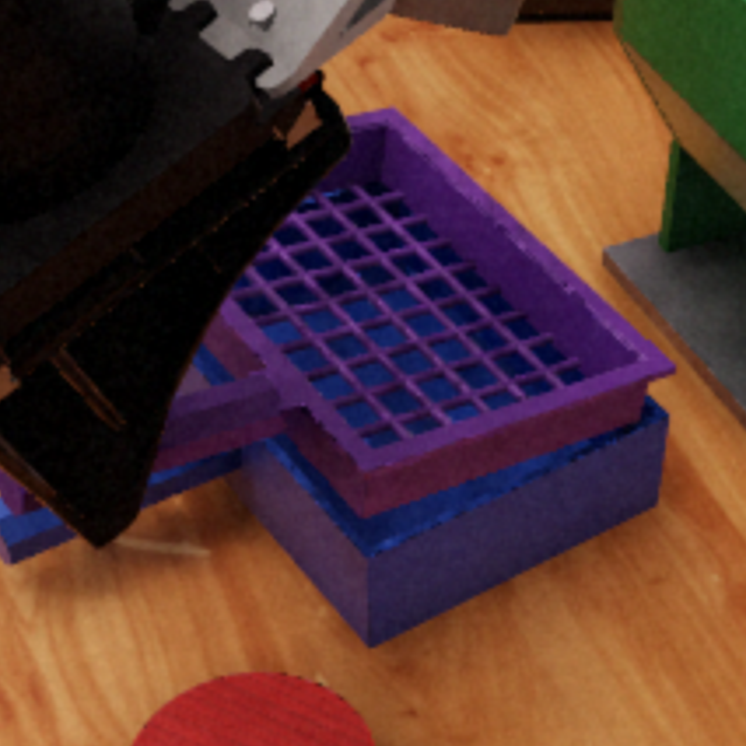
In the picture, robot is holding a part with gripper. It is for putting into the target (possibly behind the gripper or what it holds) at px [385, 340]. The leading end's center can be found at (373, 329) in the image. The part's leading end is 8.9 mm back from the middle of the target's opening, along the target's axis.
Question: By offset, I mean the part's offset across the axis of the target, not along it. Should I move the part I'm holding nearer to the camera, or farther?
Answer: I should move it farther.

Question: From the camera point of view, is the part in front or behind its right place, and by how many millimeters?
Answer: In front, 6 mm

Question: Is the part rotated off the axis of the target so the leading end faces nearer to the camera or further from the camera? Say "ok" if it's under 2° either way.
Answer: Nearer

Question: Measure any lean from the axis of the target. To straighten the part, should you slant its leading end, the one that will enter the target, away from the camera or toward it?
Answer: away

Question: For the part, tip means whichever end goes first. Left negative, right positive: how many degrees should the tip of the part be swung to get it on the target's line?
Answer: 7°

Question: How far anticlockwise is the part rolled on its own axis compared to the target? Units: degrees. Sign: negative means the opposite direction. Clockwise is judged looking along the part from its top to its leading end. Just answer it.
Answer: 0

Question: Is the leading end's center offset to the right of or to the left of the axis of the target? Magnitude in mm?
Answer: 3 mm left
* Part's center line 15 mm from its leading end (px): (378, 287)
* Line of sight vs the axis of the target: 50°
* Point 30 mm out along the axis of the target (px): (384, 258)
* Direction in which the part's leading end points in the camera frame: [-0.24, 0.69, 0.68]
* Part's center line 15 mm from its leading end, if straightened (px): (372, 288)
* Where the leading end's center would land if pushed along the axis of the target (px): (373, 352)
